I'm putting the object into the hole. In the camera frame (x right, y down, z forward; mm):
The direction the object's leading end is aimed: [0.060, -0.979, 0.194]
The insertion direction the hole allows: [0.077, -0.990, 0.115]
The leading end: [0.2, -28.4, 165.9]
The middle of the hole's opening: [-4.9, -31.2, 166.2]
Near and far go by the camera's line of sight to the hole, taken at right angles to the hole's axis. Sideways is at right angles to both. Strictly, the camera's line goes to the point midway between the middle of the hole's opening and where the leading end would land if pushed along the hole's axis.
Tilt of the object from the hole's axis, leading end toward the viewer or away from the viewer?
Away
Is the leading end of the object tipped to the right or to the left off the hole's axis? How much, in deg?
0.8° left
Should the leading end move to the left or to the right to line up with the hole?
Left
